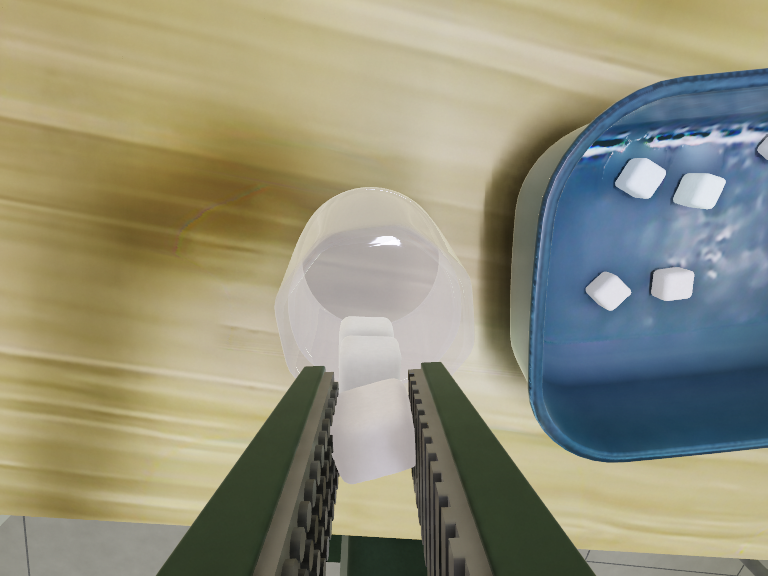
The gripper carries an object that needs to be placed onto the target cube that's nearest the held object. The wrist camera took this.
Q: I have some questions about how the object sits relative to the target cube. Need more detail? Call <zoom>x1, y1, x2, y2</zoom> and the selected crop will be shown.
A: <zoom>280, 330, 460, 510</zoom>
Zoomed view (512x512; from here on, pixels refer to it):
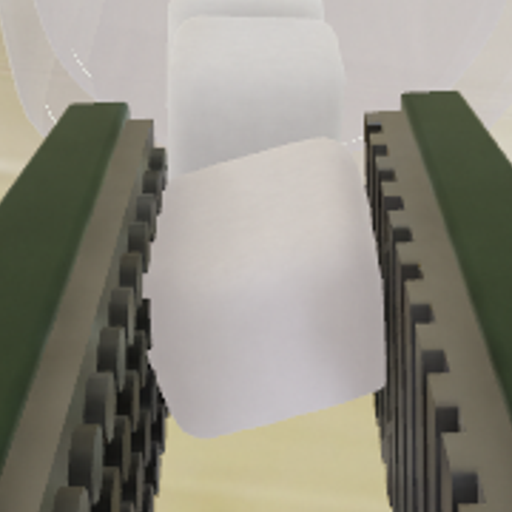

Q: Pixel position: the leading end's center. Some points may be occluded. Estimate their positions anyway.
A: [267, 213]

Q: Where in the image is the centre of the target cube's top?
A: [255, 147]

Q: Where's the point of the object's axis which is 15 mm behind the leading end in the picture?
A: [268, 343]

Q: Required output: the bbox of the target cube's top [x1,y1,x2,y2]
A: [170, 69, 344, 221]

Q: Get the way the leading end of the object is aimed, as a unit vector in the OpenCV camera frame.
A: [-0.03, -0.27, 0.96]

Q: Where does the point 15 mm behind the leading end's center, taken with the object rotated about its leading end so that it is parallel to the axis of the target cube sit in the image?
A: [274, 347]

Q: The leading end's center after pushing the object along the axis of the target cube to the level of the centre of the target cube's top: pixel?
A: [263, 127]

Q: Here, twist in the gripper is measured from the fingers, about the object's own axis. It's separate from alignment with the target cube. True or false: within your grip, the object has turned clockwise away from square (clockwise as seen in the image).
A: False

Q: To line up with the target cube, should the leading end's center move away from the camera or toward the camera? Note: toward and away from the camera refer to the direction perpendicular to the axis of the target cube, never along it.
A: away

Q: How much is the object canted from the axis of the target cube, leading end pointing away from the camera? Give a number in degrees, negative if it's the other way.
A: +1

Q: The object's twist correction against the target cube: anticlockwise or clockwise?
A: The twist correction is clockwise.

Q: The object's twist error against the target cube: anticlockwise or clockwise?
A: The twist error is anticlockwise.

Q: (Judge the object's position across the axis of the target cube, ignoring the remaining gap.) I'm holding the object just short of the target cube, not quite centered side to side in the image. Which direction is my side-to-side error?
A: Rightward.

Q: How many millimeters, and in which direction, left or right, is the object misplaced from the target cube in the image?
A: 0.7 mm, right
